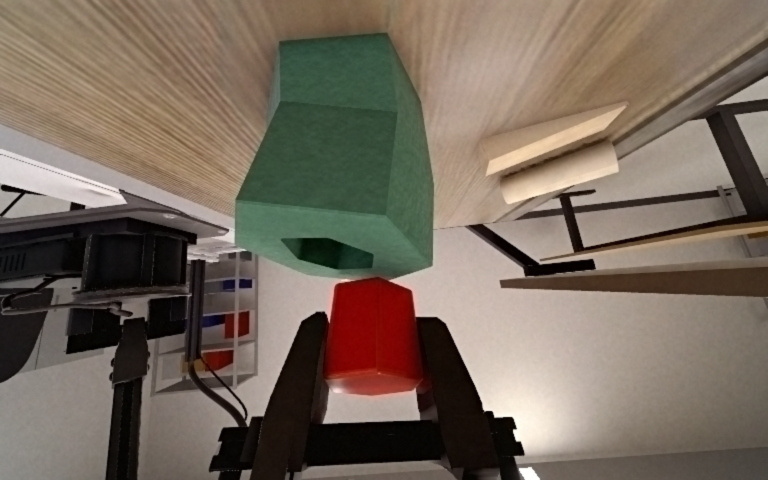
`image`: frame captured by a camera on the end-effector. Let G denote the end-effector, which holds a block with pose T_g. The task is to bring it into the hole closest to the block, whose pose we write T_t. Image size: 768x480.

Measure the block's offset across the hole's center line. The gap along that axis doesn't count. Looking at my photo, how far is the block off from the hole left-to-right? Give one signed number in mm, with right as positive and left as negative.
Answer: +23.5 mm
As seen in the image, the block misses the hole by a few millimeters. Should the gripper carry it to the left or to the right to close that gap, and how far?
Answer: To the left, 23.5 mm
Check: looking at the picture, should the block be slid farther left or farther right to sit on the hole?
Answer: Farther left
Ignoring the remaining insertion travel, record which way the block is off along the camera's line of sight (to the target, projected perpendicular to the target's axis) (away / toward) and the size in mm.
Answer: Away, 17.8 mm
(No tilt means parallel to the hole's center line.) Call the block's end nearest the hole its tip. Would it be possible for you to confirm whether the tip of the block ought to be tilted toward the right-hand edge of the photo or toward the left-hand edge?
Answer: It ought to be tilted toward the right-hand edge.
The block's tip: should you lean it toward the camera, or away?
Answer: toward
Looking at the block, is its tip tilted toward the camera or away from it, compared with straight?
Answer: away
